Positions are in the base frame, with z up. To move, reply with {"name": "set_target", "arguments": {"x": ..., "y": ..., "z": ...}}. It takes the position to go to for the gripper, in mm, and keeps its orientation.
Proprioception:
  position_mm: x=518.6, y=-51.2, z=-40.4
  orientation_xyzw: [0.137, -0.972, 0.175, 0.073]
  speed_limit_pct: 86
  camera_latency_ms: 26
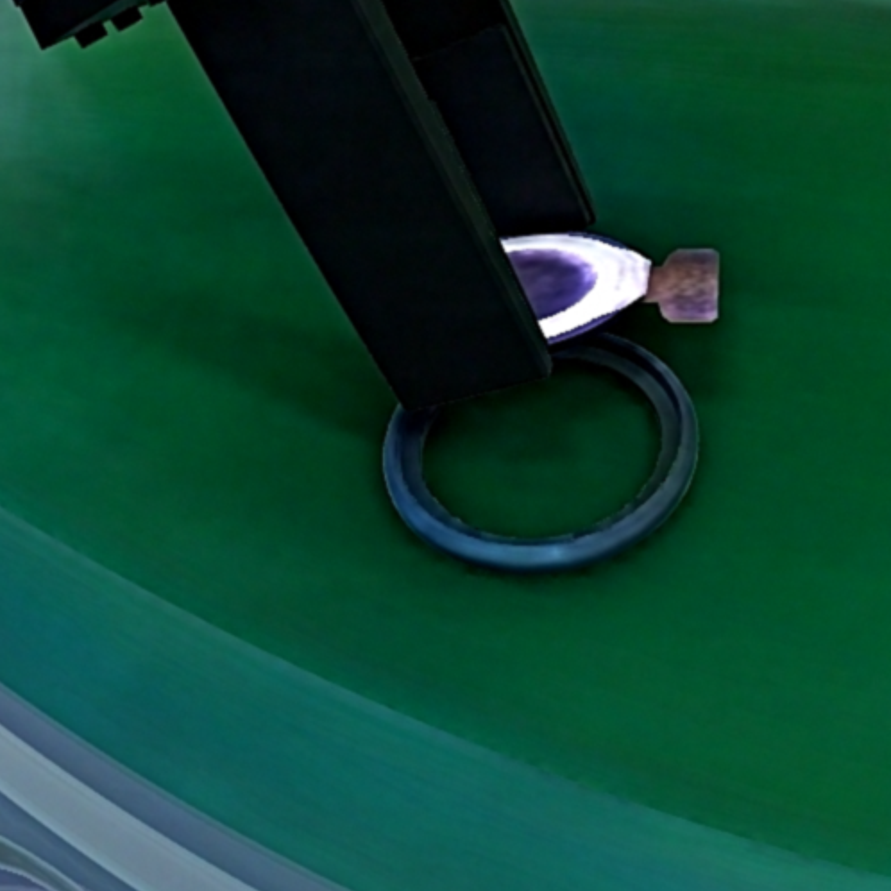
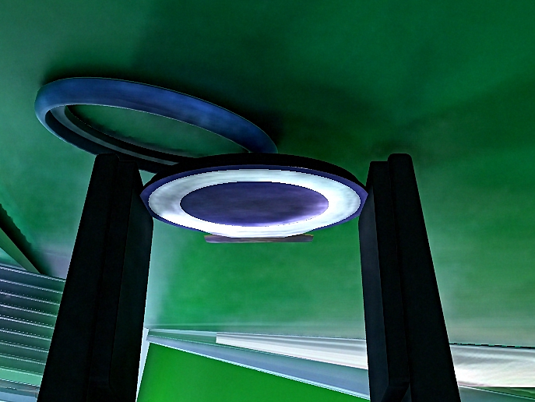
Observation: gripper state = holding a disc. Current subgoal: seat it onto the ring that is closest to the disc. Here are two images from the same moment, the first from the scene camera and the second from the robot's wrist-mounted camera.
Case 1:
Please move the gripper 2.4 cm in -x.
{"name": "set_target", "arguments": {"x": 494.6, "y": -51.2, "z": -40.4}}

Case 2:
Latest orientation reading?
[0.137, -0.972, 0.175, 0.073]
